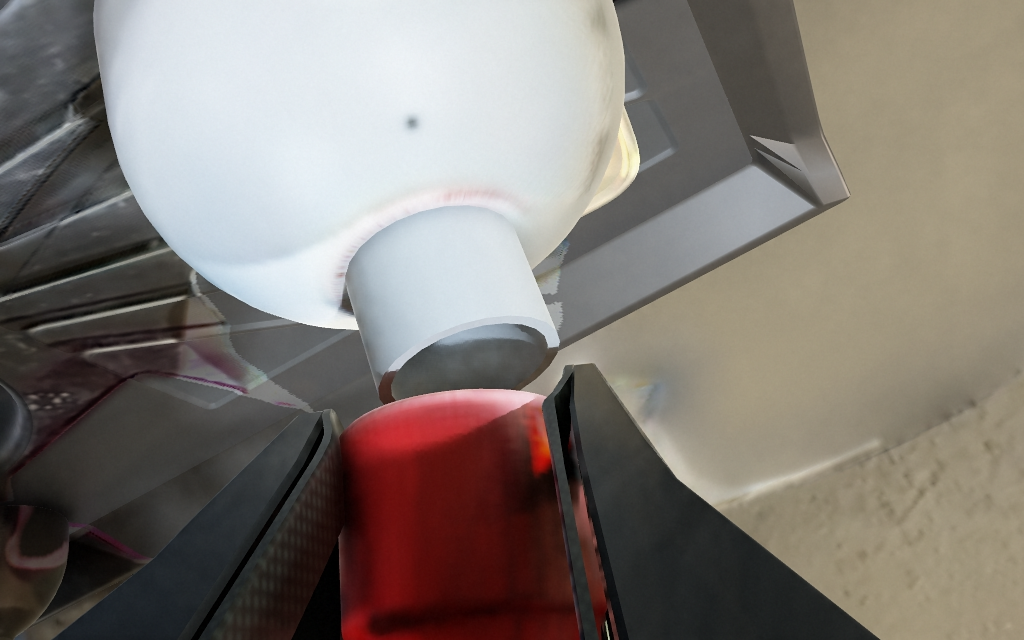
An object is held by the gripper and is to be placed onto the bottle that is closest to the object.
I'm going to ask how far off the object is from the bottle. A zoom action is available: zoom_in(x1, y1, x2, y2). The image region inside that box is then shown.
zoom_in(110, 160, 590, 640)
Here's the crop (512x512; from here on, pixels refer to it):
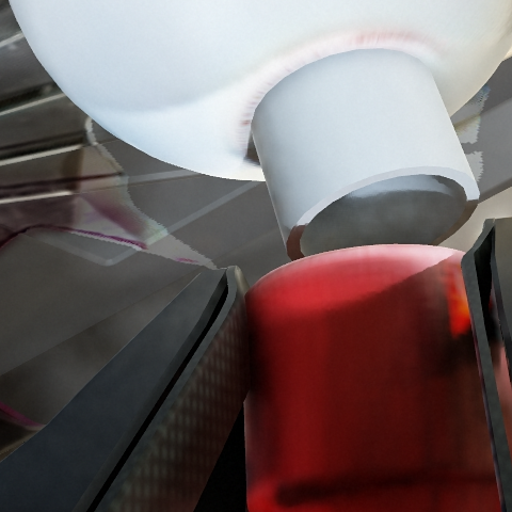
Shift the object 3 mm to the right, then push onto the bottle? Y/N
No. Swing the object's rear end 13° to the right and 4° nearer to the camera, pivoting on its leading end. Then make that move, and slide it straight on.
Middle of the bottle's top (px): [384, 224]
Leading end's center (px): [373, 288]
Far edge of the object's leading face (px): [389, 325]
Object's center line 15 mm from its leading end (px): [385, 427]
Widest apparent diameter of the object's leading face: 262 px
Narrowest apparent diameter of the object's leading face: 87 px
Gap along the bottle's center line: 7 mm
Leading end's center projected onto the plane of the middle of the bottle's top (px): [354, 232]
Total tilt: 13°
